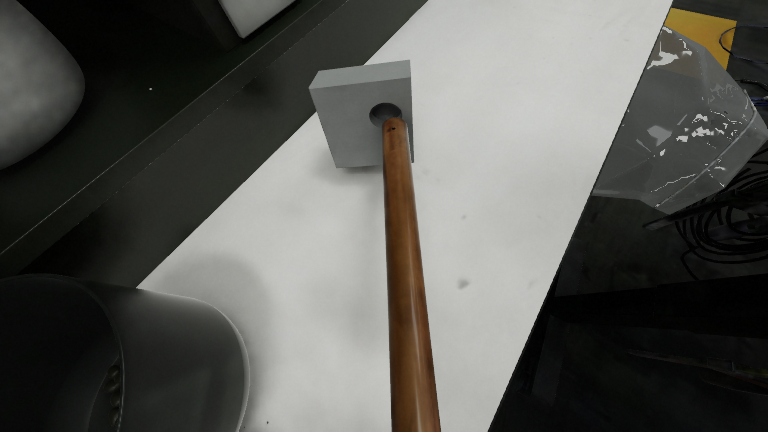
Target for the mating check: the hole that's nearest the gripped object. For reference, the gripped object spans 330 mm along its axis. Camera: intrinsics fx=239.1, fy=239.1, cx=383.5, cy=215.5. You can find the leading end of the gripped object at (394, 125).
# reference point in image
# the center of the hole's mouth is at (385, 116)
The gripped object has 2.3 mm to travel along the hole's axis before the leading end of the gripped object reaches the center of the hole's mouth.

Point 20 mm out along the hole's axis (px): (384, 132)
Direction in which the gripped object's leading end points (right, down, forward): [-0.01, -0.76, 0.65]
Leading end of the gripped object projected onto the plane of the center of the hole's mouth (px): (394, 123)
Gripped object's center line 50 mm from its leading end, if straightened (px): (392, 174)
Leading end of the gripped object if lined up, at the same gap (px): (385, 118)
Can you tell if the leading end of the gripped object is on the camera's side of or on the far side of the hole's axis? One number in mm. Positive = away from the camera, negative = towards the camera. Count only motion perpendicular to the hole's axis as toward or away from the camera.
4.4
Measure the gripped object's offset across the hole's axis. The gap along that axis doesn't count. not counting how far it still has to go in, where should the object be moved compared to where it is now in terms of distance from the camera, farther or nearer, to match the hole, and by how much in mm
nearer, 4.4 mm
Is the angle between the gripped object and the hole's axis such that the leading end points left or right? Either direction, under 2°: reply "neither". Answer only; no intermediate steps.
Left
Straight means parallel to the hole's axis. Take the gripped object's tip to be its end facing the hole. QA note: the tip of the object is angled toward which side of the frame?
Left
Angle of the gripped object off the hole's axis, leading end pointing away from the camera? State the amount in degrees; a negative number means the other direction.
0
